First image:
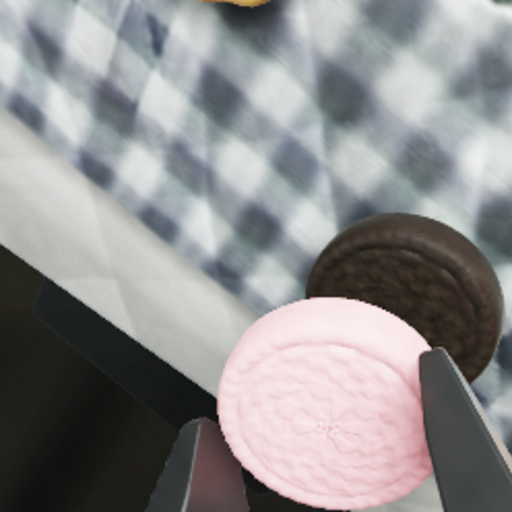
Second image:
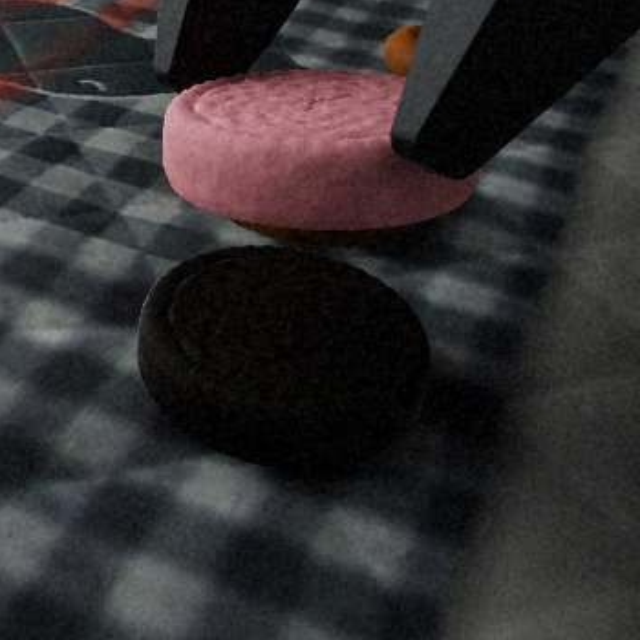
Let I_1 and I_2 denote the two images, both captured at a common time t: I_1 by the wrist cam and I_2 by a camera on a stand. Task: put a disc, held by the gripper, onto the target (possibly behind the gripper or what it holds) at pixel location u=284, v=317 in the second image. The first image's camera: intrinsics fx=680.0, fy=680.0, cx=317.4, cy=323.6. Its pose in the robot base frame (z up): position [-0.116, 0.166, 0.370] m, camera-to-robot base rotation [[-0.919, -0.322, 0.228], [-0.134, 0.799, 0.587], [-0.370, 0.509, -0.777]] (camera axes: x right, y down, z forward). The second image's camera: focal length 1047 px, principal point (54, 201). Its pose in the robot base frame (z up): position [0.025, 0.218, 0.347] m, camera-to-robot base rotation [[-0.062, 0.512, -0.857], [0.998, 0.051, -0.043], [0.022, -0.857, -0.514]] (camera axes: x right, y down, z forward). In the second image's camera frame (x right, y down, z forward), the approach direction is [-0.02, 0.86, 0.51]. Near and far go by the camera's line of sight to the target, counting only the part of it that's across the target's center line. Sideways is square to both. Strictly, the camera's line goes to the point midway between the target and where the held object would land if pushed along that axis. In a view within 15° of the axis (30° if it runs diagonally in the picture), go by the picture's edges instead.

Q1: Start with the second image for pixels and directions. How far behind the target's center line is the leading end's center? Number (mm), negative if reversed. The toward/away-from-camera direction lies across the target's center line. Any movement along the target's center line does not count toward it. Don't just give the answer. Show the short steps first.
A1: The second image: leading end at (316, 176), target at (284, 317)
The first image: leading end at (337, 392), target at (394, 324)
Let g be the gap along the axis, d the offset away from the second image's camera, and s the offset to the right in the second image
s ≈ 1.0 mm
In the second image it looks 18.8 mm out along the axis: 0.81 g + 0.59 d = 18.8
In the first image it looks -2.9 mm across the axis (right is positive): 1.0 d - 0.01 s = -2.9
Solving: g = 25.3 mm, d = -2.9 mm
Final answer: -2.9

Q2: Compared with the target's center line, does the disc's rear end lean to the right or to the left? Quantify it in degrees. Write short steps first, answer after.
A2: Leading end at (316, 176)
10 mm back along its center line: (319, 101)
If it were straight, that would be at (328, 107)
The difference has a component of 9.7 px to the left
At about 8.13 px/mm, that's 9.7 / 8.13 = 1.2 mm
Its rear end leans asin(1.2 / 10) = 7° that way, so its leading end points to the right
Final answer: left, 7 degrees

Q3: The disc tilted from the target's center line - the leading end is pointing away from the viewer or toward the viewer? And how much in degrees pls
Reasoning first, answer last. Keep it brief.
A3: If it were straight, the disc would be seen about 62° from end-on
It's seen about 71° from end-on
Its rear end leans 71 - 62 = 9° away from the viewer, so its leading end points toward the viewer
Final answer: toward, 9 degrees

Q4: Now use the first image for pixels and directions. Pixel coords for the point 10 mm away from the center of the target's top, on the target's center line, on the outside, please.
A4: (379, 350)

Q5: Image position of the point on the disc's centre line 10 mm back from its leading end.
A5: (328, 427)

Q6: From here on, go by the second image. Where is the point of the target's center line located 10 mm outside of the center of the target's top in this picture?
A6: (294, 260)

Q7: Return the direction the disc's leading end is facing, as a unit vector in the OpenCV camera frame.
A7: [0.05, 0.94, 0.34]

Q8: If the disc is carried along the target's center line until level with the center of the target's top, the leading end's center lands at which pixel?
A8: (289, 330)

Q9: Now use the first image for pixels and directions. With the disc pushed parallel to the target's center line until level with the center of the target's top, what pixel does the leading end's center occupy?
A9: (380, 320)

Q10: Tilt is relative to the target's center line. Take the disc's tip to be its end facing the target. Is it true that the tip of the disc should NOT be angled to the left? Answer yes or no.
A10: yes

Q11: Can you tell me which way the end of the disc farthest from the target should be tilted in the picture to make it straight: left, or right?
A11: Left
